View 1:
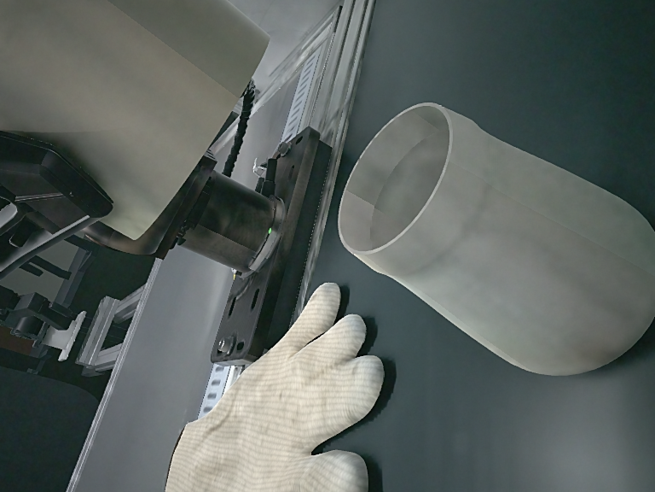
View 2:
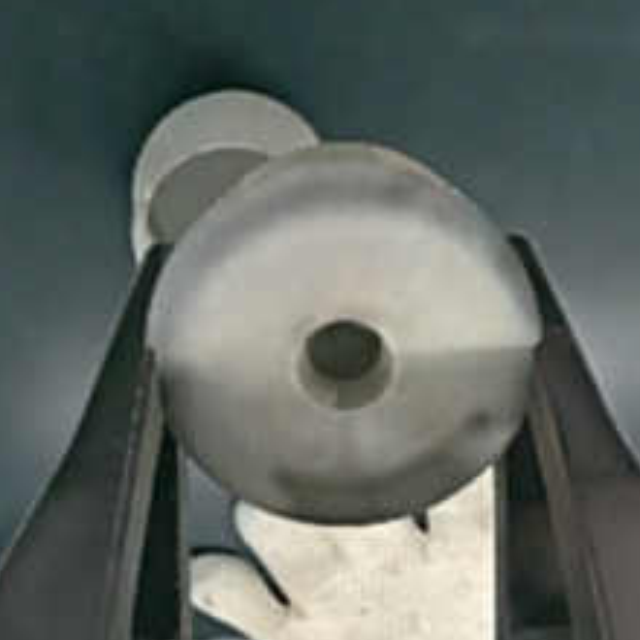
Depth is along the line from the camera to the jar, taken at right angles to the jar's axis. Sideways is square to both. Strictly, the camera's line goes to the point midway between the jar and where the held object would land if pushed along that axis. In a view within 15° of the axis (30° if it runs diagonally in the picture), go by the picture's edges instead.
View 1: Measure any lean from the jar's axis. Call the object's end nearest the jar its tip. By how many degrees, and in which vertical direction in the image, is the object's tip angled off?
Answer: 6° down
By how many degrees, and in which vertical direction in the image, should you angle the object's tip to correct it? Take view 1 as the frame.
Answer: 6° up
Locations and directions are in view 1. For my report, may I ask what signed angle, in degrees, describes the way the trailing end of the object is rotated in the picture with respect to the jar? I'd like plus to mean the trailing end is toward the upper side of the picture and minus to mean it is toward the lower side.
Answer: +6°
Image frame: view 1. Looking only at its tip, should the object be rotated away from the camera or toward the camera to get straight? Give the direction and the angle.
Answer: Away from the camera, 4°
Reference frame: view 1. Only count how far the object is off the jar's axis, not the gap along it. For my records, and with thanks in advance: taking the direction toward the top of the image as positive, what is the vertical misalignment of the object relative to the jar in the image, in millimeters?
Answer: -13.7 mm
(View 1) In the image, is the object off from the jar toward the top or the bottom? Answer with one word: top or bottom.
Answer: bottom
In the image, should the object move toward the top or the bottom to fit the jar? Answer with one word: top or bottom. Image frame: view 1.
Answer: top
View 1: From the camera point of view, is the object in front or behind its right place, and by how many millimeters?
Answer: In front, 12.6 mm
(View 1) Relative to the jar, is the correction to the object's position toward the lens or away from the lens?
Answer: Away from the lens
